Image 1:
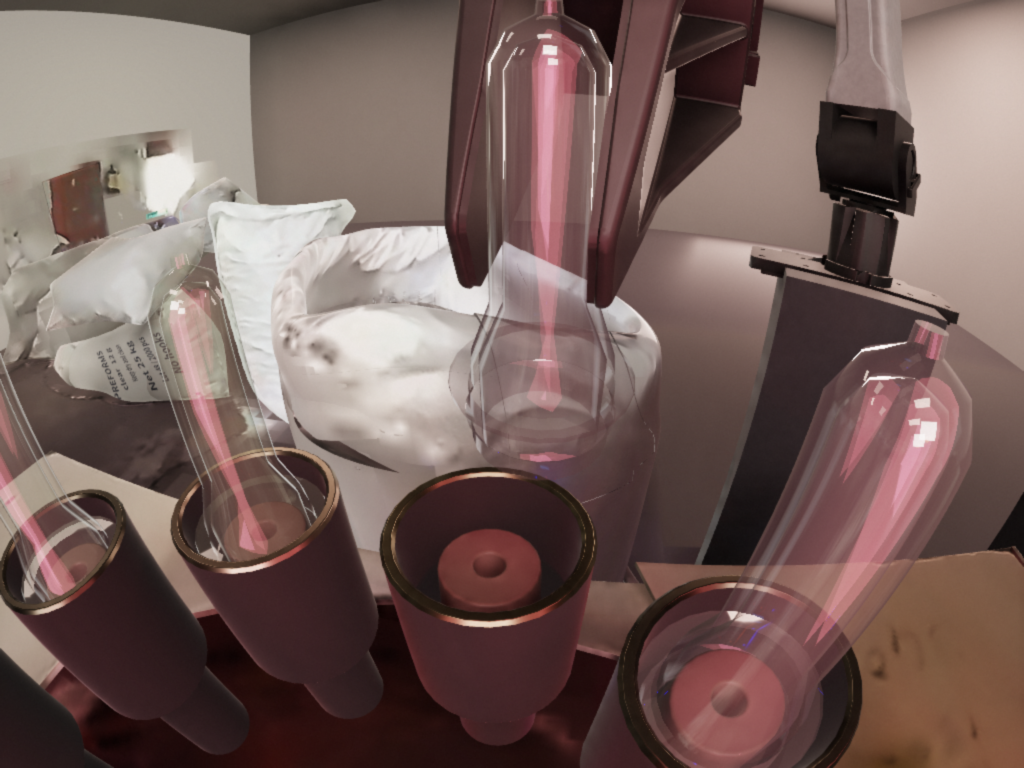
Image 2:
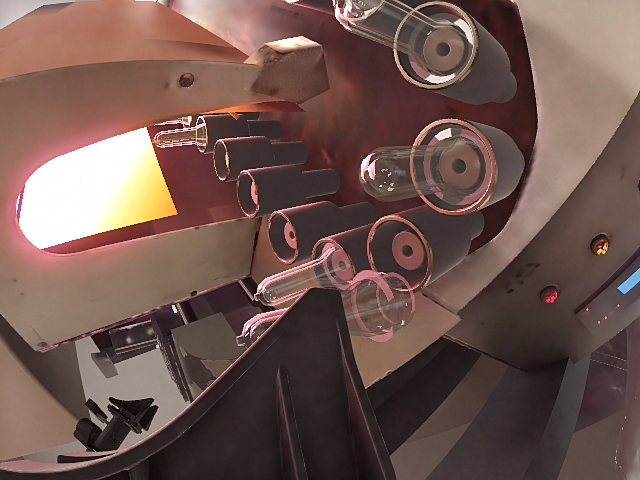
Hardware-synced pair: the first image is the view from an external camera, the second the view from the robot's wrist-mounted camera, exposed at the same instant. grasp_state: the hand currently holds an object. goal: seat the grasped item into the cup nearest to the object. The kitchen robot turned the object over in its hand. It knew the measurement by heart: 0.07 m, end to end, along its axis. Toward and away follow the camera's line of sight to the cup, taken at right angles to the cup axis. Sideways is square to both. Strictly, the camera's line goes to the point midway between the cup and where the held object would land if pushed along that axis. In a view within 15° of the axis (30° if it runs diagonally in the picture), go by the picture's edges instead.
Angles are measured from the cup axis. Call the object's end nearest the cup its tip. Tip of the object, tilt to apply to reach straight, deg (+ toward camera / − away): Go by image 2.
-4°
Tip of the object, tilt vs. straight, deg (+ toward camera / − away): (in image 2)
4°
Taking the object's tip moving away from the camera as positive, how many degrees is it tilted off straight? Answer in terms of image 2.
-4°
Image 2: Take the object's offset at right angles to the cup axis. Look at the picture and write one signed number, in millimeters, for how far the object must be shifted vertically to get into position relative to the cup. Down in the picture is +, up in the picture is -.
-17.3 mm
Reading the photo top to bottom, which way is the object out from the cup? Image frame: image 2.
Toward the bottom
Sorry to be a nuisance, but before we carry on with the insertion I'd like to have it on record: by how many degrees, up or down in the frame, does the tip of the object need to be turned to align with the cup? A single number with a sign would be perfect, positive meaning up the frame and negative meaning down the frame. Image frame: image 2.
+10°
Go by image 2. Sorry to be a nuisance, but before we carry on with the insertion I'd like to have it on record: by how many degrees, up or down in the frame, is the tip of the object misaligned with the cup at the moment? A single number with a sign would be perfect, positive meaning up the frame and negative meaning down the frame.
-10°
